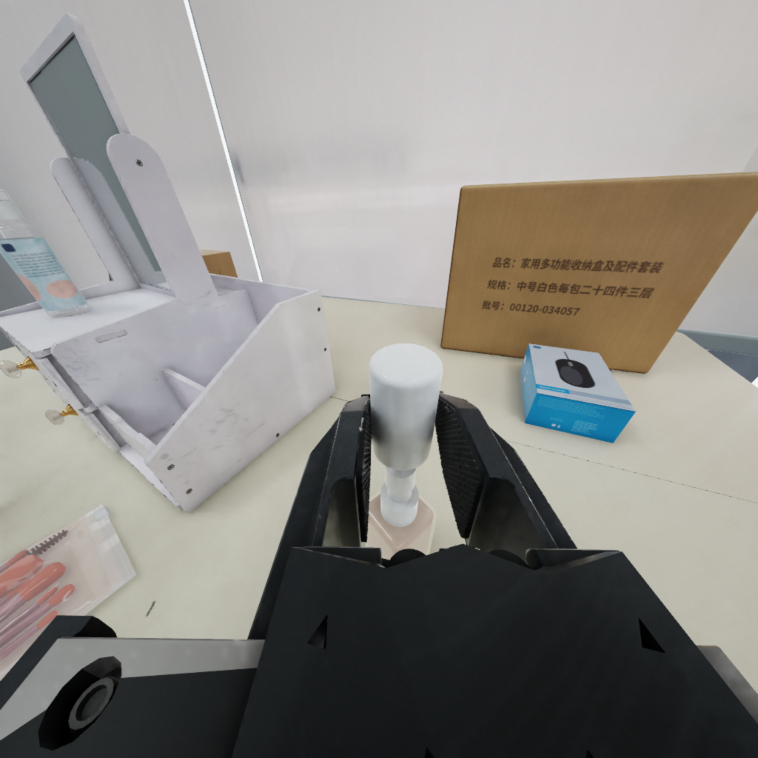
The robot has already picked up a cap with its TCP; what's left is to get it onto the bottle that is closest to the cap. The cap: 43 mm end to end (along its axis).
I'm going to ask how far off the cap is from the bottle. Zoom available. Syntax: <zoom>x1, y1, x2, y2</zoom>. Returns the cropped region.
<zoom>300, 300, 490, 490</zoom>
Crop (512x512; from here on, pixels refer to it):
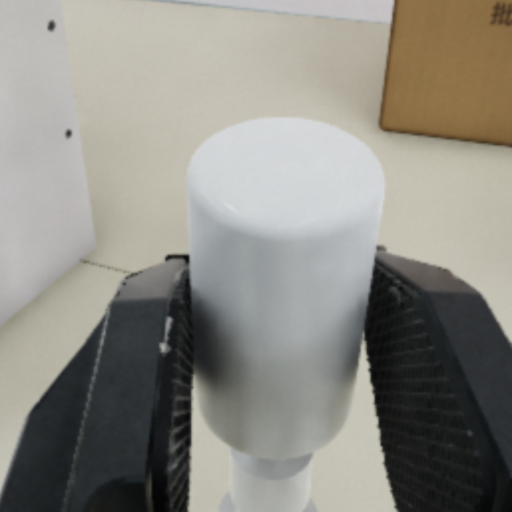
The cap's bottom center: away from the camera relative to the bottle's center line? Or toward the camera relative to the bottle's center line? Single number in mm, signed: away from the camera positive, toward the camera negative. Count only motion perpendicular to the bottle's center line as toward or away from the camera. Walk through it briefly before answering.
Bottom at (273, 390), bottle at (271, 440)
Gap along the axis ≈ 15.8 mm
Pushed straight on, it lands at (270, 455)
Its miss has a component of 15.3 px toward the camera
Scale that way ≈ 4.99 px/mm
Offset = 15.3 / 4.99 = 3.1 mm
=> -3.1
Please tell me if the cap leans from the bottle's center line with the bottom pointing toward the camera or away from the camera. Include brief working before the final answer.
If it were straight, the cap would be seen about 42° from end-on
It's seen about 37° from end-on
Its upper end leans 42 - 37 = 5° toward the camera, so its bottom points away from the camera
=> away
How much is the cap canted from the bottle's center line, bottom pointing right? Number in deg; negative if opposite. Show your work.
Bottom at (273, 390)
30 mm back along its center line: (281, 243)
If it were straight, that would be at (279, 232)
The difference has a component of 1.9 px right
At about 7.85 px/mm, that's 1.9 / 7.85 = 0.2 mm
Its upper end leans asin(0.2 / 30) = 0° that way
=> 0
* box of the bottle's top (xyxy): [229, 406, 314, 477]
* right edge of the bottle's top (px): (314, 443)
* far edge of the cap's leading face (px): (275, 331)
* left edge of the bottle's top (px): (229, 436)
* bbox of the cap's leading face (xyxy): [195, 331, 352, 461]
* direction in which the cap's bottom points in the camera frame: [0.02, 0.78, 0.62]
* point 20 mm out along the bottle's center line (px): (275, 356)
